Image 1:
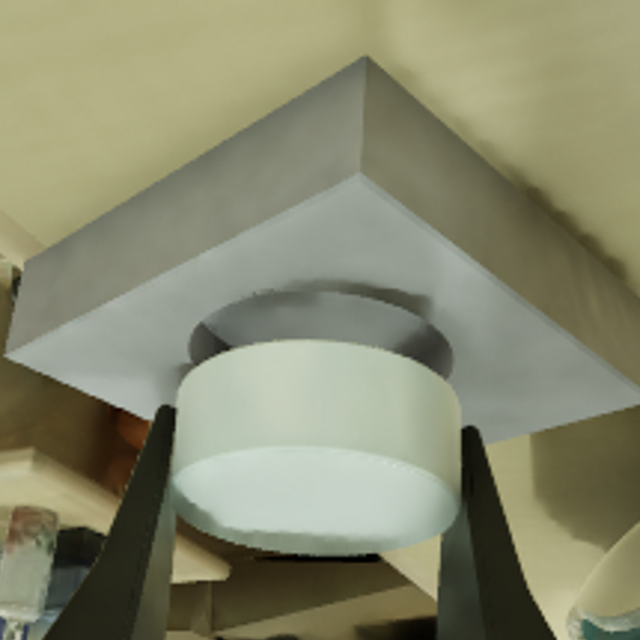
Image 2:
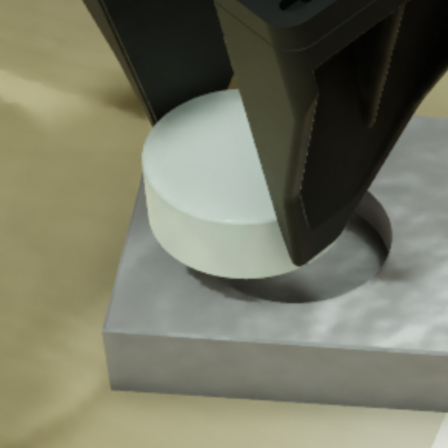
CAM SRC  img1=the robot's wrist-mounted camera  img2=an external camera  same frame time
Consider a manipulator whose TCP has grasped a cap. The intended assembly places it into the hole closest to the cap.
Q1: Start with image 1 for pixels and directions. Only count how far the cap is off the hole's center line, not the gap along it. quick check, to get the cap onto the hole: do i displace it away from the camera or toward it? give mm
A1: away from the camera, 13.3 mm

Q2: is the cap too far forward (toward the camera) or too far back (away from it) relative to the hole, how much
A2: too far forward, 13.3 mm
